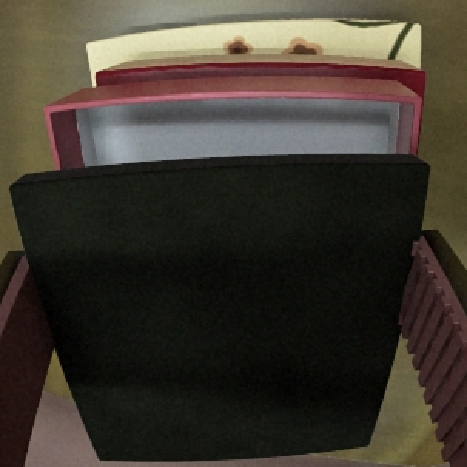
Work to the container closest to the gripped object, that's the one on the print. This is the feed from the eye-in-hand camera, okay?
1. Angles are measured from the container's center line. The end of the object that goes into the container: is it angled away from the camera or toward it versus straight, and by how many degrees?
Away from the camera, 6°

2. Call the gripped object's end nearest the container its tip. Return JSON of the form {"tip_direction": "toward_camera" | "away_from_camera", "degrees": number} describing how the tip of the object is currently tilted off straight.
{"tip_direction": "away_from_camera", "degrees": 6}

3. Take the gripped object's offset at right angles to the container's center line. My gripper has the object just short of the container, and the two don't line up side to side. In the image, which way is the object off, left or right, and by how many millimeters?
Right, 2.3 mm

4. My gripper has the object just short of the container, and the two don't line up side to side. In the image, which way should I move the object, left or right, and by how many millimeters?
Left, 2.3 mm

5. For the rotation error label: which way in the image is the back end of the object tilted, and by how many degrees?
Right, 9°

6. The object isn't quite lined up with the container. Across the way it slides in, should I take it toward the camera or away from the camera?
toward
